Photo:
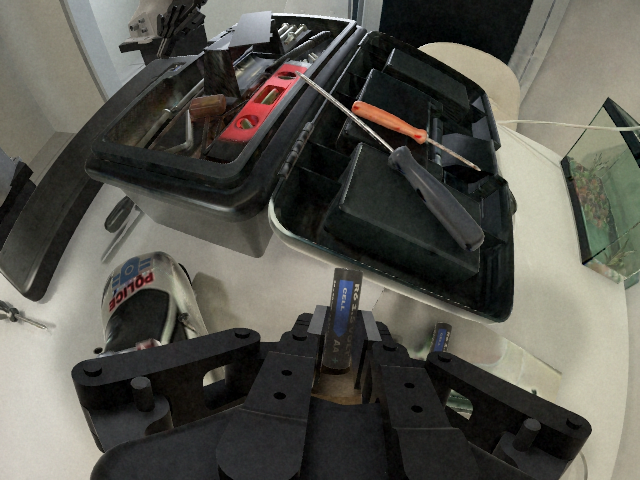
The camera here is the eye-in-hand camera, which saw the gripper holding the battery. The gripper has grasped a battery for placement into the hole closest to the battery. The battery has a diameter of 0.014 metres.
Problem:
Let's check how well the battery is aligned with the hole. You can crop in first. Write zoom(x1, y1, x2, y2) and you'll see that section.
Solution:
zoom(240, 250, 400, 410)
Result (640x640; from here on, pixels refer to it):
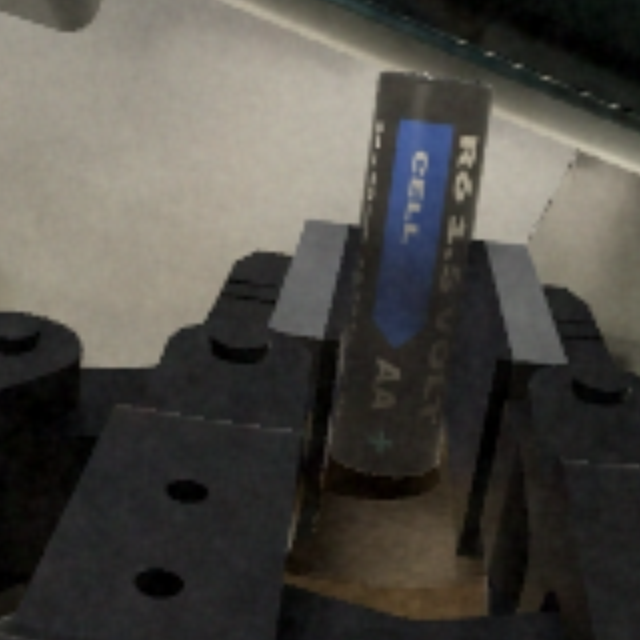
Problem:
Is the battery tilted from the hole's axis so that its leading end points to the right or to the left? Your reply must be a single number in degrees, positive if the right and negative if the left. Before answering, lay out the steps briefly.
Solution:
Leading end at [381, 464]
30 mm back along its center line: [415, 234]
If it were straight, that would be at [410, 234]
The difference has a component of 5.3 px to the right
At about 8.27 px/mm, that's 5.3 / 8.27 = 0.6 mm
Its tail end leans asin(0.6 / 30) = 1° that way, so its leading end points to the left
Final answer: -1
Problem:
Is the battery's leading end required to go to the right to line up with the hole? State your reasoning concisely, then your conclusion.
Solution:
Leading end at [381, 464], hole at [363, 469]
Gap along the axis ≈ 2.1 mm
Pushed straight in, it lands at [379, 479]
Its miss has a component of 17.4 px to the right
Scale that way ≈ 7.92 px/mm
Offset = 17.4 / 7.92 = 2.2 mm
Final answer: no
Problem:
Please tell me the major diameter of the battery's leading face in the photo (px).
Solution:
112
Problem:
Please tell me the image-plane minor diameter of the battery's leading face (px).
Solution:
37
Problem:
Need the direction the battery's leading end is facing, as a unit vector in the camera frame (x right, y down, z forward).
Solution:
[-0.13, 0.99, -0.09]
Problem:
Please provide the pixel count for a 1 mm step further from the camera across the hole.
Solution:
2.8
